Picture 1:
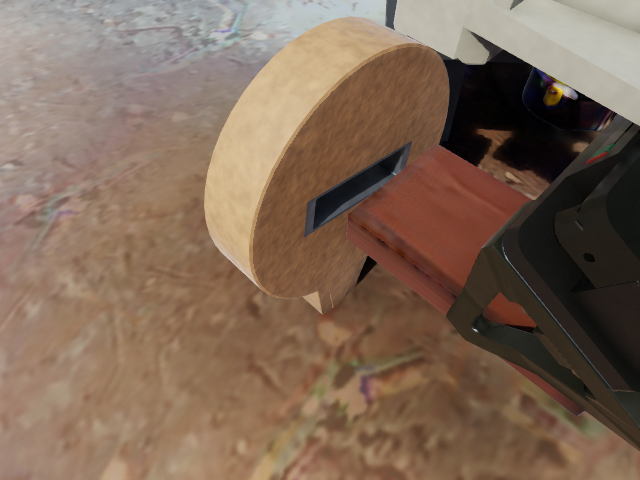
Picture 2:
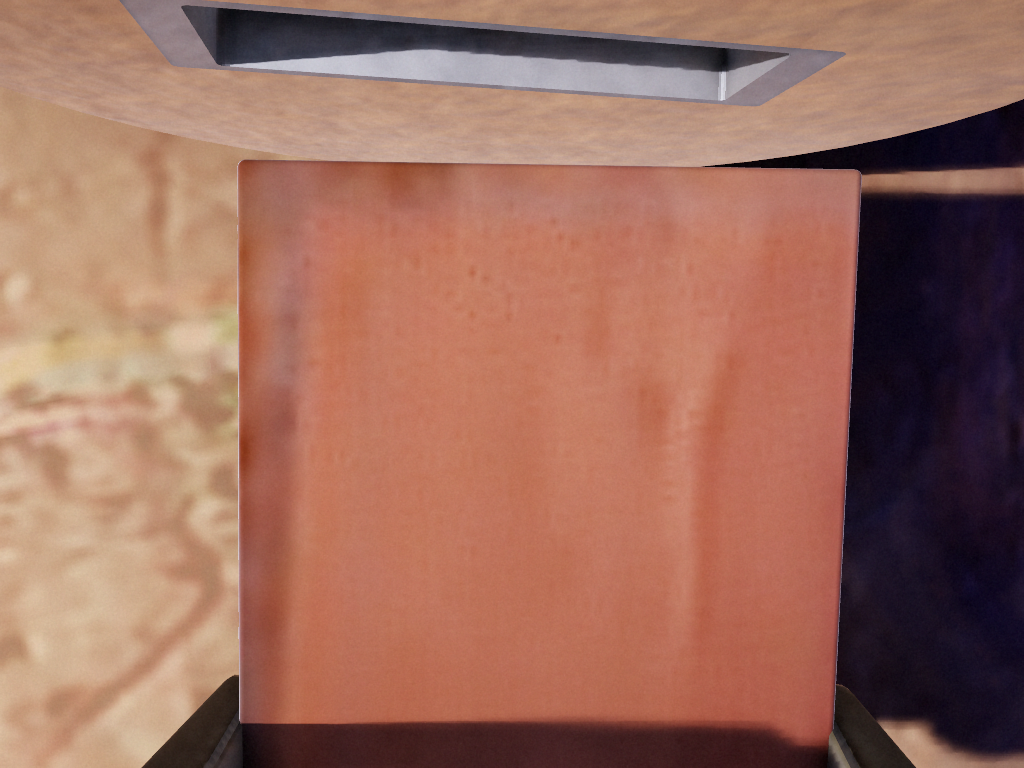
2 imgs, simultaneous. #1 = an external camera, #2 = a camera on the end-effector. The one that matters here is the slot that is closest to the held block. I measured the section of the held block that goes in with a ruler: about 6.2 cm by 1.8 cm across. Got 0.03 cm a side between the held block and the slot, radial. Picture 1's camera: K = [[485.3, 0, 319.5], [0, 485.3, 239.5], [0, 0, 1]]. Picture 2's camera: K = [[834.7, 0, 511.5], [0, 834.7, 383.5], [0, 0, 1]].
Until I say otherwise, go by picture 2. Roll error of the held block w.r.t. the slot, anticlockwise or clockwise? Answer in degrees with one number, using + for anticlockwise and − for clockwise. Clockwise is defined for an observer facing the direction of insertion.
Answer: 10
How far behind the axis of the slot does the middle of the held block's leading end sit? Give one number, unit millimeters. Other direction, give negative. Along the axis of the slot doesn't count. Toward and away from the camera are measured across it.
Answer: -3.4
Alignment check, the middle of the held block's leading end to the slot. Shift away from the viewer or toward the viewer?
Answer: Away
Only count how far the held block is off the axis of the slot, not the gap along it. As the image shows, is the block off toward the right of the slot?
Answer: Yes
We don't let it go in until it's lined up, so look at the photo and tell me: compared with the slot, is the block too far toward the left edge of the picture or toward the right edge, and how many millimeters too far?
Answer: Toward the right edge, 6.2 mm
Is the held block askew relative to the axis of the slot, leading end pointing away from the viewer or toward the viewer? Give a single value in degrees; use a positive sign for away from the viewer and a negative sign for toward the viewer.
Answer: -1
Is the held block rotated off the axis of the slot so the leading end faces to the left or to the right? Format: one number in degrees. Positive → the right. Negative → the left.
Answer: 0
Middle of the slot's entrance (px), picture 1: [361, 186]
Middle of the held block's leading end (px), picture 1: [391, 189]
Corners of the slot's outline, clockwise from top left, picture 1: [316, 199], [405, 146], [397, 176], [312, 230]
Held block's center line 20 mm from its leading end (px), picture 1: [426, 212]
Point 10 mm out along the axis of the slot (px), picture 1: [376, 197]
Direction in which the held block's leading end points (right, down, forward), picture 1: [-0.70, -0.56, 0.43]
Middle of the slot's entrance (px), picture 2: [492, 59]
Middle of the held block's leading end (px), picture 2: [545, 178]
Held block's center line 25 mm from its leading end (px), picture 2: [540, 406]
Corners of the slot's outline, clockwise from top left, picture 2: [179, 4], [794, 53], [724, 100], [217, 65]
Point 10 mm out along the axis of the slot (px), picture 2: [490, 150]
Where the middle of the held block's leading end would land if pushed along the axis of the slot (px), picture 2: [549, 51]
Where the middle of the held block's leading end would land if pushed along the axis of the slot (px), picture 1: [370, 175]
